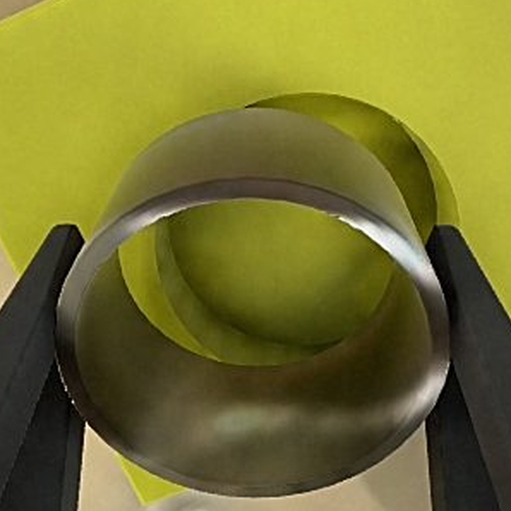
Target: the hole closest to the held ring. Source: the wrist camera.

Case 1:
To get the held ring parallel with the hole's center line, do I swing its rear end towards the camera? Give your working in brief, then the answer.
Leading end at [256, 256]
20 mm back along its center line: [253, 321]
If it were straight, that would be at [254, 298]
The difference has a component of 23.6 px away from the camera
At about 6.12 px/mm, that's 23.6 / 6.12 = 3.9 mm
Its rear end leans asin(3.9 / 20) = 11° that way, so its leading end points towards the camera
Answer: Yes
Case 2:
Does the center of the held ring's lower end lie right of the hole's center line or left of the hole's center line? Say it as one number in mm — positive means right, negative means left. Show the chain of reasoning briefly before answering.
Leading end at [256, 256], hole at [307, 247]
Gap along the axis ≈ 7.4 mm
Pushed straight in, it lands at [256, 244]
Its miss has a component of 50.2 px left
Scale that way ≈ 5.25 px/mm
Offset = 50.2 / 5.25 = 9.6 mm
Answer: -9.6
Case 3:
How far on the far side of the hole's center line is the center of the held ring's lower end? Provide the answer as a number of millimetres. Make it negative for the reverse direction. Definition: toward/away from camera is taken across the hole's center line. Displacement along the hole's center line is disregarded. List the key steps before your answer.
Leading end at [256, 256], hole at [307, 247]
Gap along the axis ≈ 7.4 mm
Pushed straight in, it lands at [256, 244]
Its miss has a component of 7.7 px towards the camera
Scale that way ≈ 5.0 px/mm
Offset = 7.7 / 5.0 = 1.5 mm
Answer: -1.5
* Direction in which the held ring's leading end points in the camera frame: [0.02, -0.45, 0.89]
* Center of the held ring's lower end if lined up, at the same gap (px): [309, 260]
